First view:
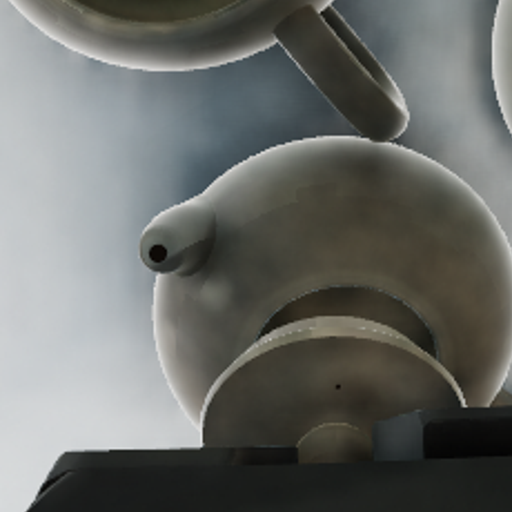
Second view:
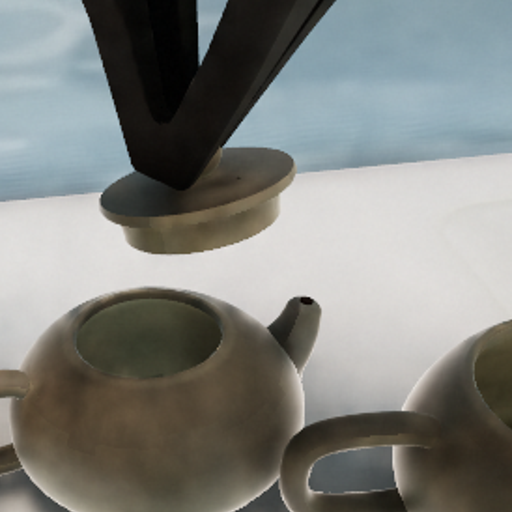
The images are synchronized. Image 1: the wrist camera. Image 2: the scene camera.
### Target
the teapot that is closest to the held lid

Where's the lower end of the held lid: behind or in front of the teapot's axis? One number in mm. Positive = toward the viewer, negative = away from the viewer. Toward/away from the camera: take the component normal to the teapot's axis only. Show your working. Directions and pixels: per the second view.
The second view: leading end at (201, 223), teapot at (146, 331)
The first view: leading end at (332, 396), teapot at (344, 374)
Let g be the gap along the axis, d the offset away from the second view's camera, and s the offset to the right in the second view
s ≈ 14.9 mm
In the second view it looks 24.0 mm out along the axis: 0.83 g + 0.56 d - 0.02 s = 24.0
In the first view it looks -2.4 mm across the axis (right is positive): -0.85 d - 0.52 s = -2.4
Solving: g = 33.5 mm, d = -6.3 mm
Answer: 6.3
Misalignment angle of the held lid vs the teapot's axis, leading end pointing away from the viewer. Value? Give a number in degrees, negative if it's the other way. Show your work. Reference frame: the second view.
Leading end at (201, 223)
10 mm back along its center line: (194, 181)
If it were straight, that would be at (200, 182)
The difference has a component of 2.1 px away from the viewer
At about 1.82 px/mm, that's 2.1 / 1.82 = 1.2 mm
Its tail end leans asin(1.2 / 10) = 7° that way, so its leading end points toward the viewer
Answer: -7
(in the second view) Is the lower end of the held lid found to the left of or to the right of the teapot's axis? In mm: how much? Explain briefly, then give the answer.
Leading end at (201, 223), teapot at (146, 331)
Gap along the axis ≈ 33.6 mm
Pushed straight in, it lands at (205, 342)
Its miss has a component of 57.6 px to the right
Scale that way ≈ 3.86 px/mm
Offset = 57.6 / 3.86 = 14.9 mm
Answer: 14.9 mm right
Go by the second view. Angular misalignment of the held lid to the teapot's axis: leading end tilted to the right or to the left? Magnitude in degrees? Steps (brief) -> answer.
Leading end at (201, 223)
10 mm back along its center line: (194, 181)
If it were straight, that would be at (200, 182)
The difference has a component of 5.9 px to the left
At about 4.51 px/mm, that's 5.9 / 4.51 = 1.3 mm
Its tail end leans asin(1.3 / 10) = 7° that way, so its leading end points to the right
Answer: 7° right
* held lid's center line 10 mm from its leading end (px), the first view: (334, 437)
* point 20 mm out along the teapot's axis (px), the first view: (350, 428)
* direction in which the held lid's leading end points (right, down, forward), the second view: [0.23, 0.85, 0.46]
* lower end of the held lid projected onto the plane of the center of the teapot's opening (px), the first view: (325, 306)
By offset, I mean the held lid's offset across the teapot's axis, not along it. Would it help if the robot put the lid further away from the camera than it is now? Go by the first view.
Yes
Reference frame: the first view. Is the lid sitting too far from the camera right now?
No
